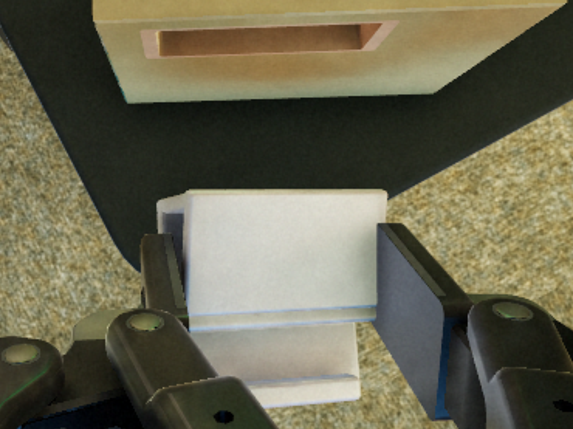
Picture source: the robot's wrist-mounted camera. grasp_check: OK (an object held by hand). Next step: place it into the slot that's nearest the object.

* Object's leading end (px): [270, 193]
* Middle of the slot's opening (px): [263, 41]
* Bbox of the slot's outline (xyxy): [155, 22, 383, 56]
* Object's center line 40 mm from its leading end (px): [282, 396]
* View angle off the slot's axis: 75°
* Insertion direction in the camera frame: [-0.02, -0.99, 0.17]
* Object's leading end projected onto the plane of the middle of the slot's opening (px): [263, 45]

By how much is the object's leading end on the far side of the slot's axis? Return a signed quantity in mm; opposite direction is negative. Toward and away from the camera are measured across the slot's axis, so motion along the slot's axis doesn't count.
3.9

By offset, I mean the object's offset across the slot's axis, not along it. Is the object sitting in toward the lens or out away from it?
out

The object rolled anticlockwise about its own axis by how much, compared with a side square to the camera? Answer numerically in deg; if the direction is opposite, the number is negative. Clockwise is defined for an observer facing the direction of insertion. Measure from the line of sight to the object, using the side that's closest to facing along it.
-27

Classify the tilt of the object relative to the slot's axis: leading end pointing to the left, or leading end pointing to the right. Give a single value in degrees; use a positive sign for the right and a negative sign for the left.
-1

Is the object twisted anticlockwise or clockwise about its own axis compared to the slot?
Clockwise

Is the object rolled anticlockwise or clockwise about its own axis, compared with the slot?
Clockwise

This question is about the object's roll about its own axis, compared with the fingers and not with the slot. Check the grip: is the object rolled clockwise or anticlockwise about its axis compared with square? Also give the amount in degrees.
Clockwise, 16°
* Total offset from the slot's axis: 3.9 mm
